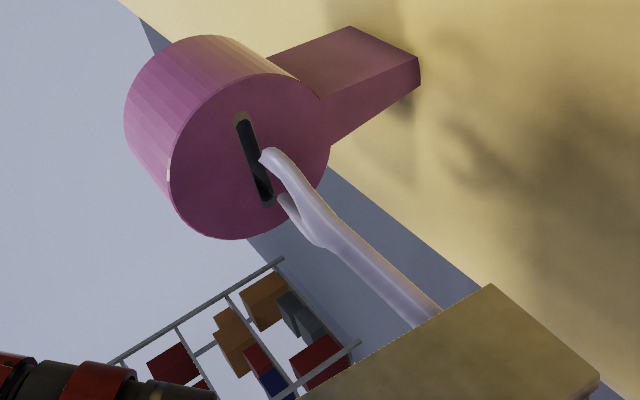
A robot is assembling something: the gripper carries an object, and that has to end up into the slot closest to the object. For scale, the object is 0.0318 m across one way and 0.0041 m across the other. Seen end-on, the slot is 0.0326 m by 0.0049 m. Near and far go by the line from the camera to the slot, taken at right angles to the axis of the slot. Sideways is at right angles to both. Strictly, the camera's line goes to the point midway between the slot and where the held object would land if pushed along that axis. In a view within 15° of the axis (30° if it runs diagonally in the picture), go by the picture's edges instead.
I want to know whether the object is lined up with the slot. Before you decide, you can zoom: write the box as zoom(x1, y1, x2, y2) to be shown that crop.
zoom(130, 20, 510, 400)
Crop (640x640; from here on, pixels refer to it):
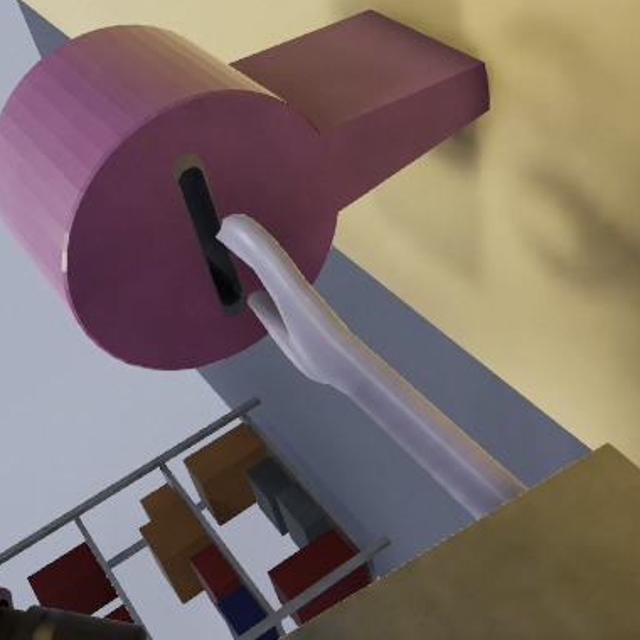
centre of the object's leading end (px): (237, 261)
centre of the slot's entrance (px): (212, 240)
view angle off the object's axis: 36 degrees
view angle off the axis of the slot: 39 degrees
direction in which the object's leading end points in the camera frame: [-0.49, -0.43, 0.76]
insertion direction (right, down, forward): [-0.54, -0.47, 0.70]
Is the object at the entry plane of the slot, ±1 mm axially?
no
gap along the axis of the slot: 14.6 mm
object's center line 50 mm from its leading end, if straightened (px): (408, 418)
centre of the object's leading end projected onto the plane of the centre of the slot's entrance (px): (199, 226)
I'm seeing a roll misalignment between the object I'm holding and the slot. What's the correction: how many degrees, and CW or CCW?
4° CW
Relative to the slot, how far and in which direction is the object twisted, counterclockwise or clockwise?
It's twisted 4° counterclockwise.
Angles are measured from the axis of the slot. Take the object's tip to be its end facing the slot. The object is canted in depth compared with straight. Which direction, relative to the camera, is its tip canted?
Away from the camera
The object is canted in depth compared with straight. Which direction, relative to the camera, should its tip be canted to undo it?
Toward the camera
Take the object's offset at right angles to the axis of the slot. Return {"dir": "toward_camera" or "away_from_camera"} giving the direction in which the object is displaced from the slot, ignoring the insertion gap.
{"dir": "toward_camera"}
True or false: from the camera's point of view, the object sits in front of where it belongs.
True
